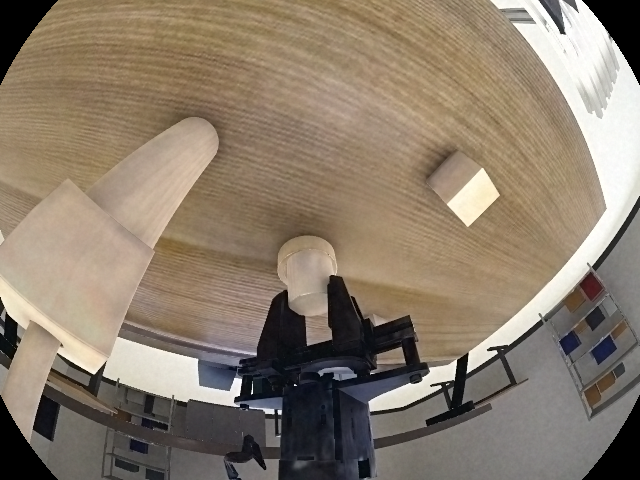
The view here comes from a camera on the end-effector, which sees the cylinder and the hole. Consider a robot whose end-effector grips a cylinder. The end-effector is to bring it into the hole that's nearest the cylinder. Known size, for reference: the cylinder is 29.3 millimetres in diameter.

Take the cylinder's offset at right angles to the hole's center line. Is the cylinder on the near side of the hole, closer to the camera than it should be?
Yes
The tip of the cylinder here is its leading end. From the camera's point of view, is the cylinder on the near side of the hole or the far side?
The near side.
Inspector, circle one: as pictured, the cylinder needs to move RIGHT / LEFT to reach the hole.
Left
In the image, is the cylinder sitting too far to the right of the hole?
Yes
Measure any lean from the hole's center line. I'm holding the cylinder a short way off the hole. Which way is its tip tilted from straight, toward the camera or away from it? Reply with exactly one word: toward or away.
toward
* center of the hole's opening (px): x=307, y=271
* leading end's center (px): x=309, y=263
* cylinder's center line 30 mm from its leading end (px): x=313, y=304
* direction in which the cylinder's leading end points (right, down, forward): [-0.11, -0.73, 0.67]
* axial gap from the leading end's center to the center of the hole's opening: 0.32 cm
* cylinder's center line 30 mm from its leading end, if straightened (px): x=312, y=300
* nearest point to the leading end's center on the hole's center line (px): x=307, y=275
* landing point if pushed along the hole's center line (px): x=308, y=260
